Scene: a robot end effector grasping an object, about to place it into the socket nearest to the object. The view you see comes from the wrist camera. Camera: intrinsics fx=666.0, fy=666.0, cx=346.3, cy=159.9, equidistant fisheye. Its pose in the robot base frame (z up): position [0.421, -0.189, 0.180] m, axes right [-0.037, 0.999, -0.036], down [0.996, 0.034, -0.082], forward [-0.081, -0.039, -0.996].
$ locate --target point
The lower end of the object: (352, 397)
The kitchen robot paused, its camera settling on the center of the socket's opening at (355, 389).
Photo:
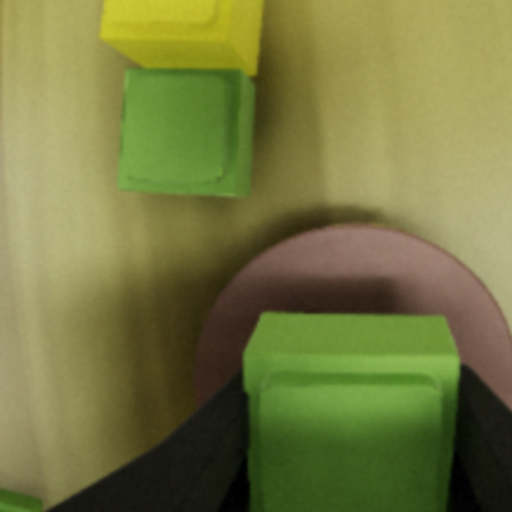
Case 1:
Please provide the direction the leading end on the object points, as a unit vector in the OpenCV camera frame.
[0.03, -0.09, 1.00]
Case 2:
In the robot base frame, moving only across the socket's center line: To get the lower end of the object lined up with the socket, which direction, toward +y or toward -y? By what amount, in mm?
+y, 0.2 mm
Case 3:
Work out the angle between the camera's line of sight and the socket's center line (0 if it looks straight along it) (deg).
15°
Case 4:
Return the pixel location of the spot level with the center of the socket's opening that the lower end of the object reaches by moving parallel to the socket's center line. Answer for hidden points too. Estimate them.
(355, 363)
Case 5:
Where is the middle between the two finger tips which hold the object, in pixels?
(353, 394)
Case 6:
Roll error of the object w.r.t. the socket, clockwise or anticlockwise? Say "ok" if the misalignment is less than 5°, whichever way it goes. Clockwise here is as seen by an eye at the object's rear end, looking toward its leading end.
ok
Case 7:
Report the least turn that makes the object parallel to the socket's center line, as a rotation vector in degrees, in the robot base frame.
[1, -10, 0]
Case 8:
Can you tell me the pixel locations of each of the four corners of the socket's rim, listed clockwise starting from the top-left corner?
(281, 310), (436, 316), (427, 461), (277, 455)
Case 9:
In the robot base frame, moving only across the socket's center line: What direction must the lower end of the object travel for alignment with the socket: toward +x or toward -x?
+x
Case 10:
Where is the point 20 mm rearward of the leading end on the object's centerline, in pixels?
(349, 453)
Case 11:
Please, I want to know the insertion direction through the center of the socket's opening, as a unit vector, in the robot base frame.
[0.00, 0.00, -1.00]
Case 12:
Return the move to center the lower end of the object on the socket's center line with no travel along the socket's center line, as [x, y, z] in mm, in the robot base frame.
[5.8, 0.2, 0.0]
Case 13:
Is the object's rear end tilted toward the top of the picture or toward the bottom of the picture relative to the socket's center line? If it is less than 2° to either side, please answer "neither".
Down
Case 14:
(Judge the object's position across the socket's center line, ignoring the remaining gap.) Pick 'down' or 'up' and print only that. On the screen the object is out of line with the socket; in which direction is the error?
up
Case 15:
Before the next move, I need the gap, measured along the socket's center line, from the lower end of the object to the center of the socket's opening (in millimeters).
27.2 mm
